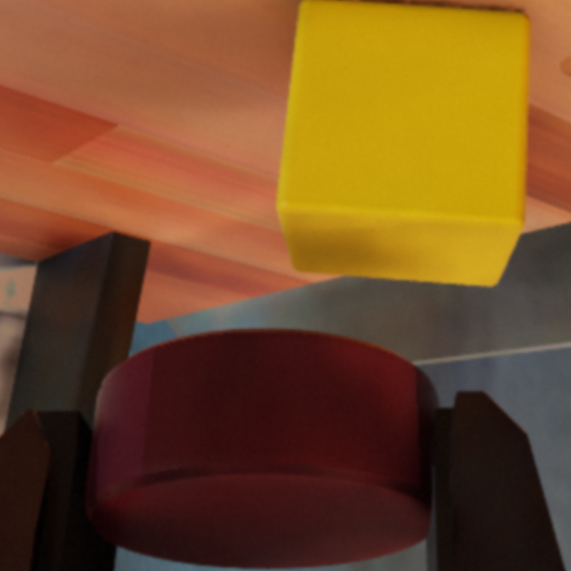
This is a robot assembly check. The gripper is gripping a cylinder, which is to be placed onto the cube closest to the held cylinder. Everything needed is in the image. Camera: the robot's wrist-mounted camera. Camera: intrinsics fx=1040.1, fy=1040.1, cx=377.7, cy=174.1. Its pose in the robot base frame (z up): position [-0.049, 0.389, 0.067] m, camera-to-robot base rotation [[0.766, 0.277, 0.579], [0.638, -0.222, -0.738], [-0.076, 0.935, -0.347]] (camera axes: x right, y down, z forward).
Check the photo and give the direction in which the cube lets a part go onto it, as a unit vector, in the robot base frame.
[0.00, 0.00, -1.00]
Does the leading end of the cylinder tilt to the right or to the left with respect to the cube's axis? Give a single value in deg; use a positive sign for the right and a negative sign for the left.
-5
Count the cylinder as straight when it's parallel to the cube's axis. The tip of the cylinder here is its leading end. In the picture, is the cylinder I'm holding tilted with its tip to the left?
Yes
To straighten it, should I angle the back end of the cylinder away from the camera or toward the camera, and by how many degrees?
Away from the camera, 14 degrees
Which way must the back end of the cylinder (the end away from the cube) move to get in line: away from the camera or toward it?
Away from the camera
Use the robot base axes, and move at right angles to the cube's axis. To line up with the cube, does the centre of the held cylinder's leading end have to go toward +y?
Yes
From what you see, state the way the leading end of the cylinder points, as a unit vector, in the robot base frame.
[0.08, -0.24, -0.97]
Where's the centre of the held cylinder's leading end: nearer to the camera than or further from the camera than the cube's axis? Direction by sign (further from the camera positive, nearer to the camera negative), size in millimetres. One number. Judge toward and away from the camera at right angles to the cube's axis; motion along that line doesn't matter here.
2
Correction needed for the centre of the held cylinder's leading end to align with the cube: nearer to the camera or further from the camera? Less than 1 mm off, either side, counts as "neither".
Nearer
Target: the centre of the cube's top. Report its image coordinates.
x=397, y=253
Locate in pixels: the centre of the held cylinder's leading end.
x=271, y=395
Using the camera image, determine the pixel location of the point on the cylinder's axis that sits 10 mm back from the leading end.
x=268, y=473
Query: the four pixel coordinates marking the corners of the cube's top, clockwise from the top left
x=275, y=210, x=525, y=228, x=496, y=289, x=292, y=273
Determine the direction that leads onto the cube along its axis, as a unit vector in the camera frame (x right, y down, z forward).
[0.08, -0.93, 0.35]
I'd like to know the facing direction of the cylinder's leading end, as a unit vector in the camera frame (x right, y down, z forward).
[-0.02, -0.83, 0.56]
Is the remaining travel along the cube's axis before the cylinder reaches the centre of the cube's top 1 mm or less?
No
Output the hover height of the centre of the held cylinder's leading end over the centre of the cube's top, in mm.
19
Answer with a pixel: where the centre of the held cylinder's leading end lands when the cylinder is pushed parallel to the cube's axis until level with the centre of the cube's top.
x=287, y=248
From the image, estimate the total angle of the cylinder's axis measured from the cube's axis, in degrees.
14
